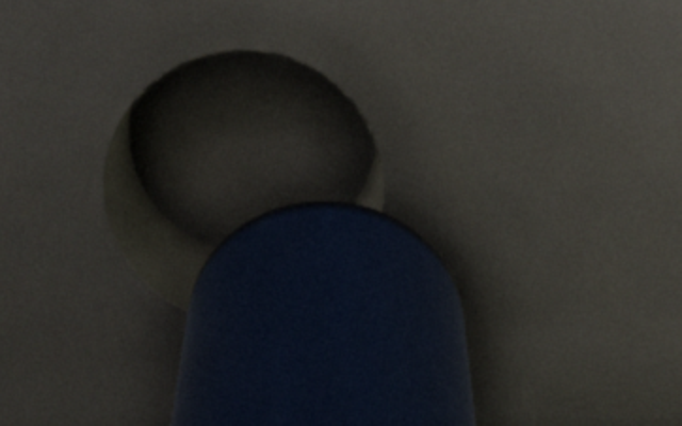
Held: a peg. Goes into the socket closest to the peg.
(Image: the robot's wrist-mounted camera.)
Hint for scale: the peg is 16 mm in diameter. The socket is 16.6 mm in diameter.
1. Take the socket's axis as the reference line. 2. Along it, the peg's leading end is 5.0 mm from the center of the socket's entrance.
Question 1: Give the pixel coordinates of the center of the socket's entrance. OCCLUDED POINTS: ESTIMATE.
(243, 188)

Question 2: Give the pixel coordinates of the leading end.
(325, 321)

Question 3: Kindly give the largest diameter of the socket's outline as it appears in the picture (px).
279 px

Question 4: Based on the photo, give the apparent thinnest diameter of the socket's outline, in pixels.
268 px

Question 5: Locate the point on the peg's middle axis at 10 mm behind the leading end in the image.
(323, 422)

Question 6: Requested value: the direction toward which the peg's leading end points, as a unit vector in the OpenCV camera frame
[0.03, -0.28, 0.96]

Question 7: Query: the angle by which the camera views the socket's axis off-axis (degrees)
16°

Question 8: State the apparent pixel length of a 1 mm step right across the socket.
16.5

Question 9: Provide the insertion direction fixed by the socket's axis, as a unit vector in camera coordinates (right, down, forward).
[0.02, -0.09, 1.00]

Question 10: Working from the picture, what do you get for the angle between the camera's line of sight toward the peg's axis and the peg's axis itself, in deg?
31°

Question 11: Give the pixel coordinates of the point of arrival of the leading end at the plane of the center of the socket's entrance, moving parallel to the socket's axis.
(325, 292)

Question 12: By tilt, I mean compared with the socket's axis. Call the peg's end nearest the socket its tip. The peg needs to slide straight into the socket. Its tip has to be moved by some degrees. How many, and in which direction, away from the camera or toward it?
11 degrees, away from the camera.

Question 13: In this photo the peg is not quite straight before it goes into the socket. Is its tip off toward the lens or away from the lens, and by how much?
Toward the lens, 11°

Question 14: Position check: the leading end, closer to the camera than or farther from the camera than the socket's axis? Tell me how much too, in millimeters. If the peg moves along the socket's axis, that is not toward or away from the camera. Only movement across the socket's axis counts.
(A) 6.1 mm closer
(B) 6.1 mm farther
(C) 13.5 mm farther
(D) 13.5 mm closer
B
